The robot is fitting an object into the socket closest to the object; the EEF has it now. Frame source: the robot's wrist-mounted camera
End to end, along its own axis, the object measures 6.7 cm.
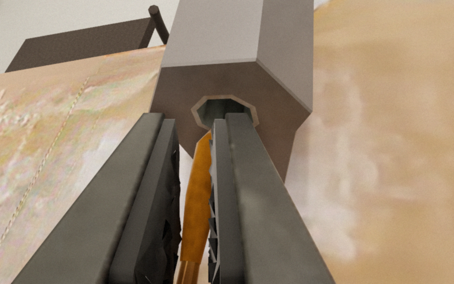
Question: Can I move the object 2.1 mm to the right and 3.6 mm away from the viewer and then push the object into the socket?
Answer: Not yet. That move goes the wrong way. Swing the object's back end 7.4 deg toward the viewer, pivoting on its leading end. Shift the object 2.1 mm to the right and 3.6 mm toward the viewer. Then push it straight in.
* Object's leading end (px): (214, 125)
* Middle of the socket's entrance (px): (225, 116)
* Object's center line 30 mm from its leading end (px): (190, 262)
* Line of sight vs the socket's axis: 53.1 deg
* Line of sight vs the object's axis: 62.1 deg
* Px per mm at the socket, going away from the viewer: 2.8
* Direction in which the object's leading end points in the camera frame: [0.14, -0.89, 0.44]
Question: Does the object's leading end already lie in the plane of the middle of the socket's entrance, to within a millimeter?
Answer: Yes
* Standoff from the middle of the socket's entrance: 0.4 mm
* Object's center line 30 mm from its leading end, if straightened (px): (190, 258)
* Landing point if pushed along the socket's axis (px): (214, 124)
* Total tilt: 7.4 deg
